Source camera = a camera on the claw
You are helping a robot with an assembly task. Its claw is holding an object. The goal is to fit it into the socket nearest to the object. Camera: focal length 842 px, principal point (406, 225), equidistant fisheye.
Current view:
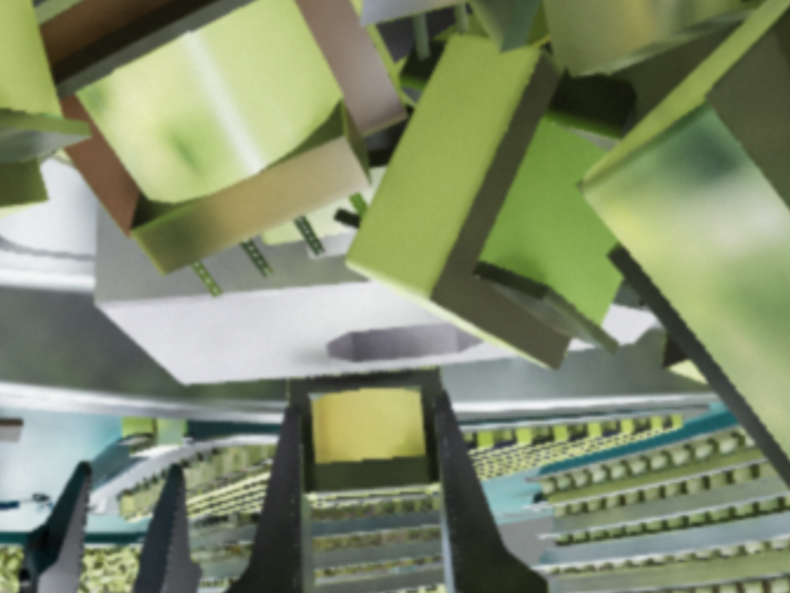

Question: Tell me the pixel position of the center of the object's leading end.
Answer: (364, 378)
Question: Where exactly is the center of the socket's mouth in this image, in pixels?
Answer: (407, 343)
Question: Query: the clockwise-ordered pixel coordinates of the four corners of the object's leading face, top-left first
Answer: (287, 378), (440, 366), (438, 377), (292, 388)
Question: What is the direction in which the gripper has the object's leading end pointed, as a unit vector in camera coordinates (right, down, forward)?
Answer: [-0.09, -0.91, 0.40]
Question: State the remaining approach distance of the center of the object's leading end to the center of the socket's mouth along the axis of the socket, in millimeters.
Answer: 3.9 mm
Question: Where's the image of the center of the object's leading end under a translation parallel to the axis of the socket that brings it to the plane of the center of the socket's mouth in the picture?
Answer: (362, 355)
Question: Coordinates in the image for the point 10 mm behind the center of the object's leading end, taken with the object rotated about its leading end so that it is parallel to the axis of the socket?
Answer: (370, 439)
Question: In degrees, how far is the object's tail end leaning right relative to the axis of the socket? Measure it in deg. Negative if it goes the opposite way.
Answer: -1
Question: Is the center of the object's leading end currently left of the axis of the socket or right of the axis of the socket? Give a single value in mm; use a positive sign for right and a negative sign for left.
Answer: -7.3
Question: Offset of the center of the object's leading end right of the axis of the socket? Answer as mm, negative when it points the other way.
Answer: -7.3
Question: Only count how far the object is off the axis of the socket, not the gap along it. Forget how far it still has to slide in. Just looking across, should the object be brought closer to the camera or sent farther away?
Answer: closer
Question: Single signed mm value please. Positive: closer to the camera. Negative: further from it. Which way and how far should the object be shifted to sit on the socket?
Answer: 4.9
